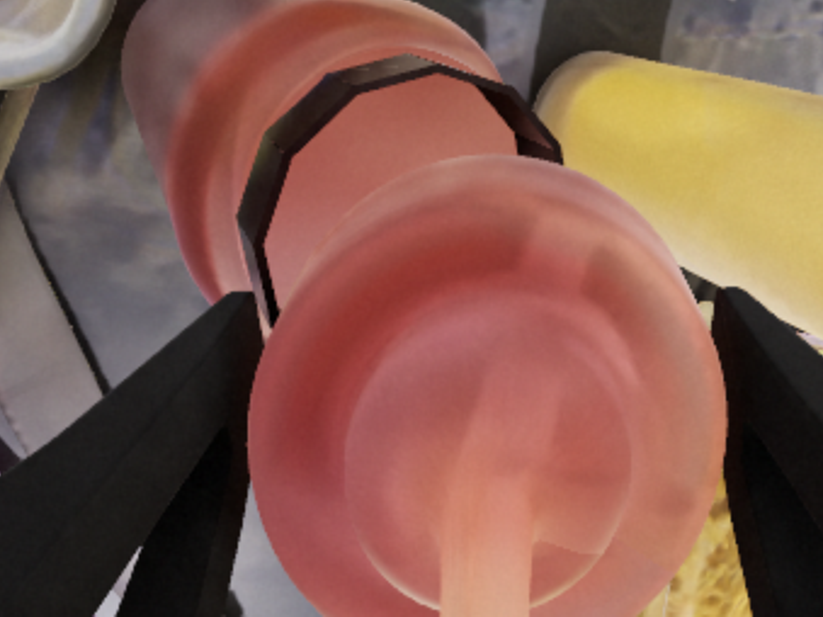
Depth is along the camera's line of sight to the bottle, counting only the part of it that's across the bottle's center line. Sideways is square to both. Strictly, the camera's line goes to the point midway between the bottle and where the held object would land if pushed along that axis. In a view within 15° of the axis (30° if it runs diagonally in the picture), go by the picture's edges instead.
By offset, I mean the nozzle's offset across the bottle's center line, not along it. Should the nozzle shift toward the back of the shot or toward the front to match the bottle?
Toward the front
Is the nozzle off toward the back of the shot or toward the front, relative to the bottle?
Toward the back
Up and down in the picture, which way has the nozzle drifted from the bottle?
Down
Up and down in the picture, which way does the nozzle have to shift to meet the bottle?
Up
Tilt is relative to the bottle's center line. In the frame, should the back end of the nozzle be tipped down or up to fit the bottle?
up
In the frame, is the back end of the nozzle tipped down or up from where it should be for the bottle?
down
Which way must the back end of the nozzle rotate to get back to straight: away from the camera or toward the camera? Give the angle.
Away from the camera, 19°
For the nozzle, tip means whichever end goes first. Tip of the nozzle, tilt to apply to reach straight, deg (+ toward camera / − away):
19°
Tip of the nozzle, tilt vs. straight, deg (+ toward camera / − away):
-19°
